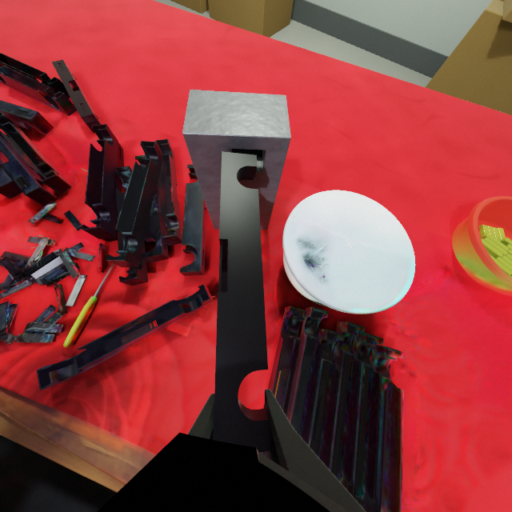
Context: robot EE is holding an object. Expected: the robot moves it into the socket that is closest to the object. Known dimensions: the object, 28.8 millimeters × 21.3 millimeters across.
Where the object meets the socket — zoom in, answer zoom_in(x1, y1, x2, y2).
zoom_in(140, 110, 310, 280)
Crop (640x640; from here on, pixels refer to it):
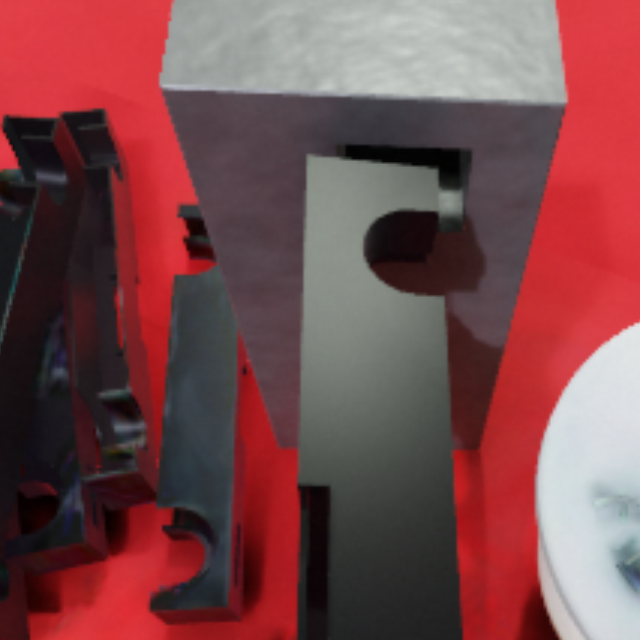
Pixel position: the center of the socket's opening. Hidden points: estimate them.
(403, 191)
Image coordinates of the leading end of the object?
(370, 200)
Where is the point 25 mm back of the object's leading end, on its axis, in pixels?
(371, 288)
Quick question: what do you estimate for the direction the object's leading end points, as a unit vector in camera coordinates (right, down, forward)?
[-0.04, -0.94, 0.33]
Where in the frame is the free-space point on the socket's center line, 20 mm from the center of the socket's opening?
(403, 254)
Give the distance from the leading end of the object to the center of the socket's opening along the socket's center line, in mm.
11.4
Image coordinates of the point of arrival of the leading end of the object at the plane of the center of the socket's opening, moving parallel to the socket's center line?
(371, 164)
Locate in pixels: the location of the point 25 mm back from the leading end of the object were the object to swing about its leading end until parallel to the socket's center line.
(368, 287)
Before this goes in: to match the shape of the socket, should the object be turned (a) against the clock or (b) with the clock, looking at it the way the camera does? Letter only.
a
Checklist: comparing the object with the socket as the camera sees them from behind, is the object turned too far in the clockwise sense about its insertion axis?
Yes
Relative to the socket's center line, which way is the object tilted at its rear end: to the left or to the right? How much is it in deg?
1° right
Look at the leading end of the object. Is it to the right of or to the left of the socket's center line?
Left
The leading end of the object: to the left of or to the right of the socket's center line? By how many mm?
8.1 mm left
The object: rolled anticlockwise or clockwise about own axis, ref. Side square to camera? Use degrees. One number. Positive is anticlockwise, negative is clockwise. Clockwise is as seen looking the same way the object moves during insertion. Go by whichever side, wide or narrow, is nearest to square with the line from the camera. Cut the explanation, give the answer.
-4
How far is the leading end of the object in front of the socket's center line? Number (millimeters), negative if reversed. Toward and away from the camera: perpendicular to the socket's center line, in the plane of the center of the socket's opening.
7.2
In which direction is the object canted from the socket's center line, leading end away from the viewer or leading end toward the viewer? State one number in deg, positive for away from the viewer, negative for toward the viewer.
-1
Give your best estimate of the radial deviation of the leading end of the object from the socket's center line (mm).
10.8
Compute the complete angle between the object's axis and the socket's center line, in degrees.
2
